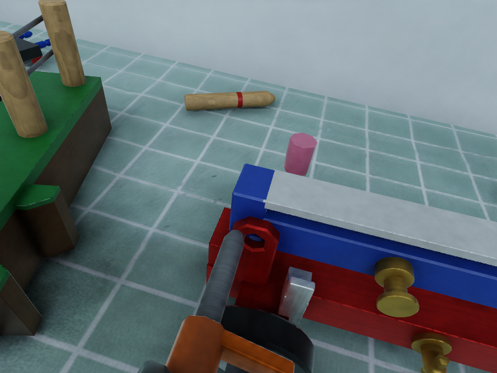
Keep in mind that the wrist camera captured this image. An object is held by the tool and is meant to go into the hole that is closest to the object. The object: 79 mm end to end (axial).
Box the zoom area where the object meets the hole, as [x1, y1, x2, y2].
[170, 160, 310, 300]
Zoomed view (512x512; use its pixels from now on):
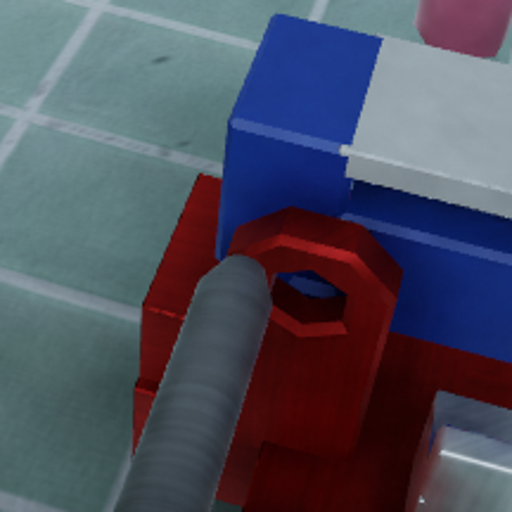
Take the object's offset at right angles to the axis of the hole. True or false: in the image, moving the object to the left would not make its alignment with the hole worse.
False
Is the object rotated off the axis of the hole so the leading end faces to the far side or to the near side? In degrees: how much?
far side, 1°
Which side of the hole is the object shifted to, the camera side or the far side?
The camera side, 6.0 mm.
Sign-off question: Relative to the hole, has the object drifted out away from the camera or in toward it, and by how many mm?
In toward the camera, 6.0 mm
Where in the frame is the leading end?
(244, 268)
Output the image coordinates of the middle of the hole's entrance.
(305, 304)
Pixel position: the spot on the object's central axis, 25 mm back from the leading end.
(173, 478)
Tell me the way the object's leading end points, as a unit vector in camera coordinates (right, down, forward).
[0.23, -0.64, 0.74]
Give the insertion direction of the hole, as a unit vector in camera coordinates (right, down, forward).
[0.24, -0.64, 0.73]
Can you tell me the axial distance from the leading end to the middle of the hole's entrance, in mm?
2.6 mm
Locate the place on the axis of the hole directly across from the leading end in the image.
(299, 323)
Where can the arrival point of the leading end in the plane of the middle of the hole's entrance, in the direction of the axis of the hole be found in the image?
(250, 249)
